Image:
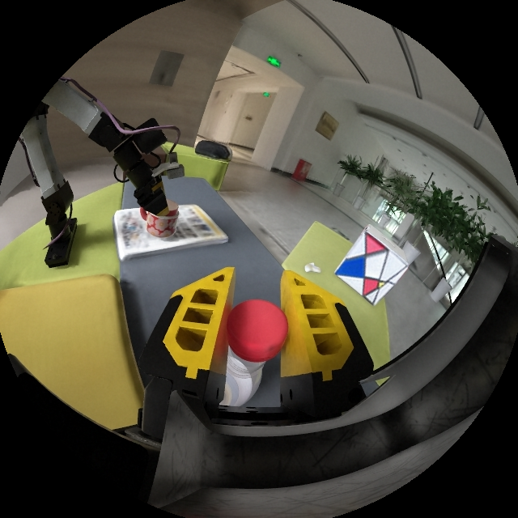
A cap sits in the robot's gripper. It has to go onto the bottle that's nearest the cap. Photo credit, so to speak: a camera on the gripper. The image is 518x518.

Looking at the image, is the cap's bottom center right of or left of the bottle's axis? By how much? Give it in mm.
left, 2.7 mm
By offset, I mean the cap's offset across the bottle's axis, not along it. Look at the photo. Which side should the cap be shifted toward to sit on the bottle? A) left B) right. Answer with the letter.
B
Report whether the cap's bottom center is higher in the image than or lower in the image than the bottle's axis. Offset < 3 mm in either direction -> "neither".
neither
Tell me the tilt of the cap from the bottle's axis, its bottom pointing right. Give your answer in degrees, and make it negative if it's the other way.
15
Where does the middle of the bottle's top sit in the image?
(248, 350)
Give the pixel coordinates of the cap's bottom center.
(255, 337)
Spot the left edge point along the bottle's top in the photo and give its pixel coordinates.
(227, 346)
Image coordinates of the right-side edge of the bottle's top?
(268, 352)
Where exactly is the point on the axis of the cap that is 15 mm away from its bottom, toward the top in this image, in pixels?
(257, 322)
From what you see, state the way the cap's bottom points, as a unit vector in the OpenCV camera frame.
[-0.08, 0.80, 0.59]
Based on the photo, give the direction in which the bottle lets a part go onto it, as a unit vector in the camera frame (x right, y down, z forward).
[-0.34, 0.75, 0.57]
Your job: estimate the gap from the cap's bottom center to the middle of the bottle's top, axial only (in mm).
22.8 mm
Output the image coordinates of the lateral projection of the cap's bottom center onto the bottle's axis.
(260, 334)
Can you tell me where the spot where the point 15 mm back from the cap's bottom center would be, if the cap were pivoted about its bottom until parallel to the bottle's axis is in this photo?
(265, 324)
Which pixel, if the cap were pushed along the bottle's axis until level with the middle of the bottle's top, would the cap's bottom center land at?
(244, 352)
